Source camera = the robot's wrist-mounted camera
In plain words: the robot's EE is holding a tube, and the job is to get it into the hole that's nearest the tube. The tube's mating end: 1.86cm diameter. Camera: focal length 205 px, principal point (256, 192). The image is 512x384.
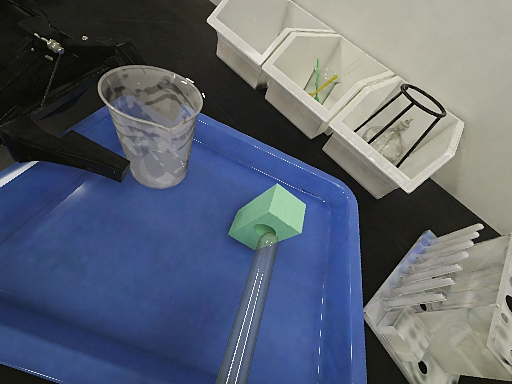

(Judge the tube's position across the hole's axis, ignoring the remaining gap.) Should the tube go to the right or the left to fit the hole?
It should go to the left.
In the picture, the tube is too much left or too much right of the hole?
Too much right
